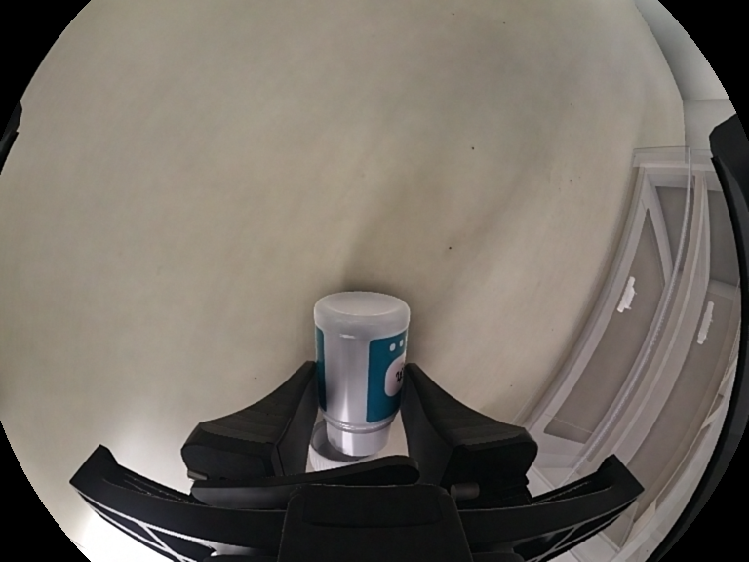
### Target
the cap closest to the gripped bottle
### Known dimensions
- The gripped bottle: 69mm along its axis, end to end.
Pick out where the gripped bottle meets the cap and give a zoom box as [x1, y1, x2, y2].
[250, 220, 520, 490]
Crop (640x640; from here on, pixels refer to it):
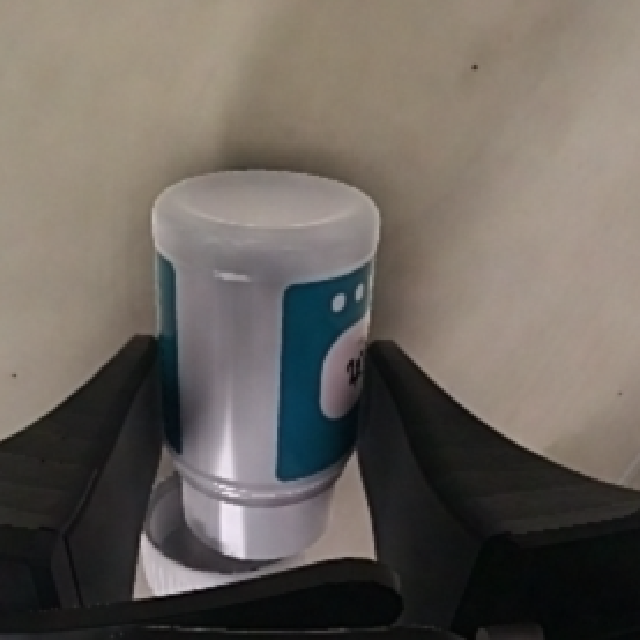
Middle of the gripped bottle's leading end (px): [258, 506]
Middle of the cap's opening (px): [224, 513]
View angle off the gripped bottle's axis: 46°
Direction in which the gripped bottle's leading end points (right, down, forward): [-0.04, 0.98, 0.21]
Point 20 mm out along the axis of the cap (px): [223, 442]
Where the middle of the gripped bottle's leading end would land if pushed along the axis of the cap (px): [258, 514]
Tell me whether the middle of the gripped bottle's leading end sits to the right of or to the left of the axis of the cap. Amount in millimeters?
7.1 mm right
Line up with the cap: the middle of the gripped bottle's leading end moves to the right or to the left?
Left
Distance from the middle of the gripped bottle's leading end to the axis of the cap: 7.1 mm
